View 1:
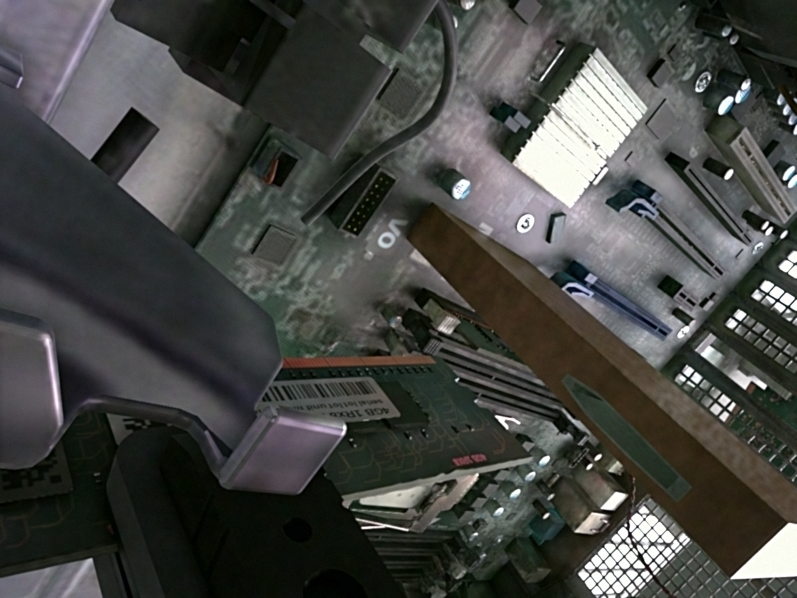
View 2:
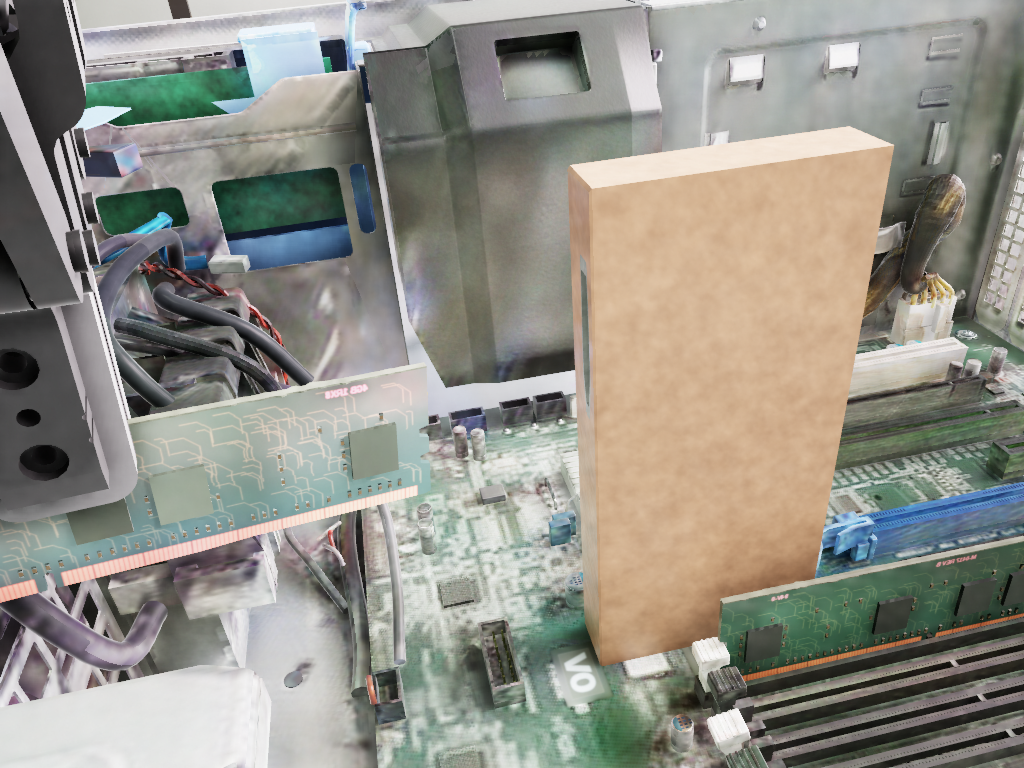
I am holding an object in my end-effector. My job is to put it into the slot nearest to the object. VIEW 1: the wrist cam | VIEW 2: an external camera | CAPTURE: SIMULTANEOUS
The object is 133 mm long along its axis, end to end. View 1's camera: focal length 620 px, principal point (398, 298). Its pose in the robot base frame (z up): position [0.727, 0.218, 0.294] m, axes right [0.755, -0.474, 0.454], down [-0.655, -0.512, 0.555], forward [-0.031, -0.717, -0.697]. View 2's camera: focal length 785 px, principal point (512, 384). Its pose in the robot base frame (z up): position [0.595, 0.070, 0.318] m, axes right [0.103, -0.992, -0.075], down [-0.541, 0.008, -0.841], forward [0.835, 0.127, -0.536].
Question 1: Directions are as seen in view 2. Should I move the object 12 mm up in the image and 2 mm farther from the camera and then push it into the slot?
No. Tilt the object's tail end 14 deg farther from the camera, pivoting on its leading end. Then make that move, and push it straight in.
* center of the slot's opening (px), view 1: (618, 430)
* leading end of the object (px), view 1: (481, 404)
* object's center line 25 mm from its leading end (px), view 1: (389, 414)
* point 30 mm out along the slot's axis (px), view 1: (552, 408)
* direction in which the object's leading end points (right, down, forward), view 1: [0.74, 0.05, 0.67]
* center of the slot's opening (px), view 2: (585, 342)
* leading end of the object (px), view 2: (427, 430)
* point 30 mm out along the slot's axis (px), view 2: (447, 365)
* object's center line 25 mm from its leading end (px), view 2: (304, 457)
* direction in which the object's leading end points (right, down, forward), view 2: [0.91, -0.19, 0.37]
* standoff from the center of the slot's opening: 36 mm
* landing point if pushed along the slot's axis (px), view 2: (598, 399)
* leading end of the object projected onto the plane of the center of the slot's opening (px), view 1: (568, 430)
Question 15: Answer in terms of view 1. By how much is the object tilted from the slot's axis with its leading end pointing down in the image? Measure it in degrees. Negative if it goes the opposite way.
-14
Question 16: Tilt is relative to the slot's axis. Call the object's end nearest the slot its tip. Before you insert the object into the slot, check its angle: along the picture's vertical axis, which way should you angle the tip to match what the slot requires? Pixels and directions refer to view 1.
Down
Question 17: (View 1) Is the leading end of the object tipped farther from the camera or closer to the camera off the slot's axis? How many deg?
1 deg closer
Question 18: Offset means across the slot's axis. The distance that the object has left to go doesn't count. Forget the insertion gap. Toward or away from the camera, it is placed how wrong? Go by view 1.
Too far away from the camera
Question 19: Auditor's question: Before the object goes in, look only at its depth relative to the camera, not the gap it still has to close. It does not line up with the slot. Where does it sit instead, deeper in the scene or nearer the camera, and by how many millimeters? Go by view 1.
Deeper in the scene, 12 mm
